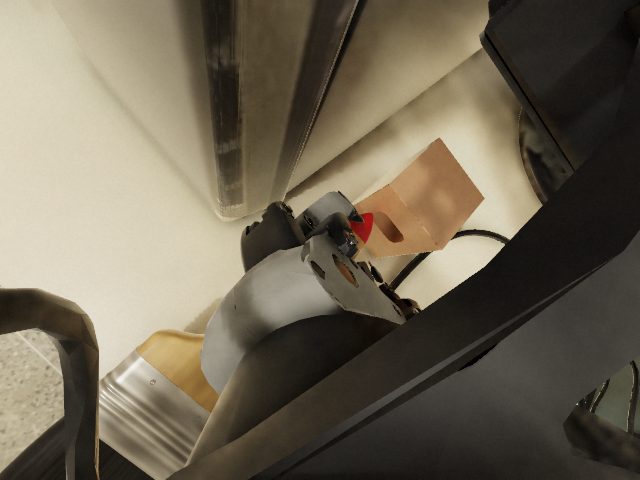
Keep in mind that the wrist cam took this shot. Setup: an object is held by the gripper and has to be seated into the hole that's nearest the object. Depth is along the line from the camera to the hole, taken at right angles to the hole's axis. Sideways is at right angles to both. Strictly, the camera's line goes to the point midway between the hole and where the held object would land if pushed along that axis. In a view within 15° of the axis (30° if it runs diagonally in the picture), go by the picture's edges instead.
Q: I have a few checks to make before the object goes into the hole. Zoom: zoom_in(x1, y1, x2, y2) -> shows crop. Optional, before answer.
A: zoom_in(320, 140, 440, 260)
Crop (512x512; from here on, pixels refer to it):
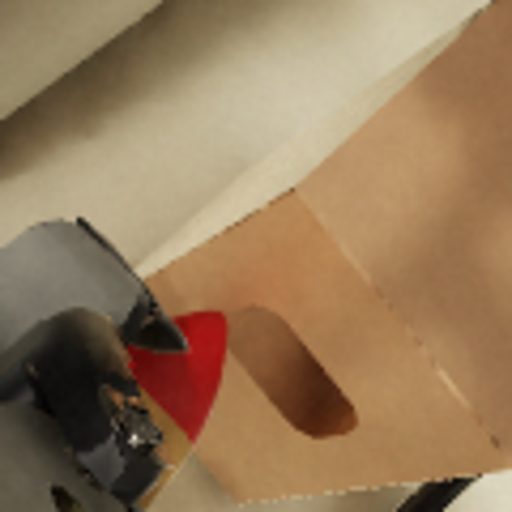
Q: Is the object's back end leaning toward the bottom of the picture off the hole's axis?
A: yes
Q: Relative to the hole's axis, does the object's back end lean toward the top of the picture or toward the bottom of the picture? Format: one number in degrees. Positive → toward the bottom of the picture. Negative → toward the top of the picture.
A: 4.7
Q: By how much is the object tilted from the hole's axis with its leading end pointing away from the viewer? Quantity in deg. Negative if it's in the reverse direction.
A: 0.1
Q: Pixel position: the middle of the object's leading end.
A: (219,315)
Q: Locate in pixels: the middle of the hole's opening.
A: (286,373)
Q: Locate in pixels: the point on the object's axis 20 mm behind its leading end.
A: (154,390)
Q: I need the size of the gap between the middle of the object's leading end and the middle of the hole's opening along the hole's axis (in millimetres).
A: 0.9 mm
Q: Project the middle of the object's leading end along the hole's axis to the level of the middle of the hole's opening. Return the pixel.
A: (222,312)
